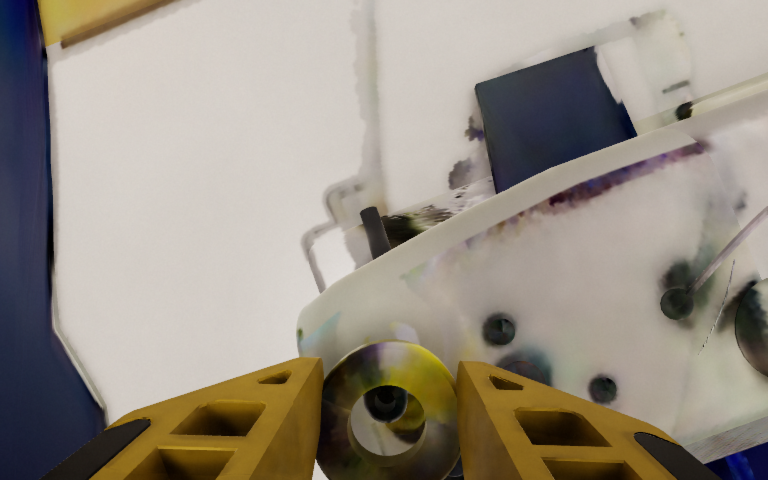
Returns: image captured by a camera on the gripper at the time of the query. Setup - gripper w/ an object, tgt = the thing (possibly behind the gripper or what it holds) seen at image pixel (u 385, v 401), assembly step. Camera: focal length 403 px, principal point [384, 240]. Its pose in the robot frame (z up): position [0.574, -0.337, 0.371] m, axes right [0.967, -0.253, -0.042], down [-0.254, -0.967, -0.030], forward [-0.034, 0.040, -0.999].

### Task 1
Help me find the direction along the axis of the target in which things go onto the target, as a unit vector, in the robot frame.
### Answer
[0.00, 0.00, -1.00]

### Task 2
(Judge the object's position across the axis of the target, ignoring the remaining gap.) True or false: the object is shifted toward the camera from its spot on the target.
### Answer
False

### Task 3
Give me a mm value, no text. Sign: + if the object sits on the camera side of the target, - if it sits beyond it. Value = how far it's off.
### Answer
-1.6

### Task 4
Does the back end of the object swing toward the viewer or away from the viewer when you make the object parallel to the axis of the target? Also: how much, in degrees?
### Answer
0°

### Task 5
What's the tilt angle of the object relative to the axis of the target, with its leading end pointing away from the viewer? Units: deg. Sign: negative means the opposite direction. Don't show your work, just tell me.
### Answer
0

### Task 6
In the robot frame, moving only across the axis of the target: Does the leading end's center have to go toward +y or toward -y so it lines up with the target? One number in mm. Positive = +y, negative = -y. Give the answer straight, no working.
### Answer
+1.6

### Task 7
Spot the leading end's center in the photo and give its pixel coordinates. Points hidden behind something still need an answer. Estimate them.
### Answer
[386, 415]

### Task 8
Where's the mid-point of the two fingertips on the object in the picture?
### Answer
[389, 377]

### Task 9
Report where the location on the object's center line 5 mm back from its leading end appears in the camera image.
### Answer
[385, 424]

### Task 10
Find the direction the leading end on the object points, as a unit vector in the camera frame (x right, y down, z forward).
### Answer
[0.03, 0.04, 1.00]

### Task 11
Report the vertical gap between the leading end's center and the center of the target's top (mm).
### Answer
4.8

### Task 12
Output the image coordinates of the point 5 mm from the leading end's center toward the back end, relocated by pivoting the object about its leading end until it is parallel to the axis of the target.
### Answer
[385, 424]

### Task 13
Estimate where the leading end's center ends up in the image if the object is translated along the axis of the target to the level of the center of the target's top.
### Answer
[387, 408]

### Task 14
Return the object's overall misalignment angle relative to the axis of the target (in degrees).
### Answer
1
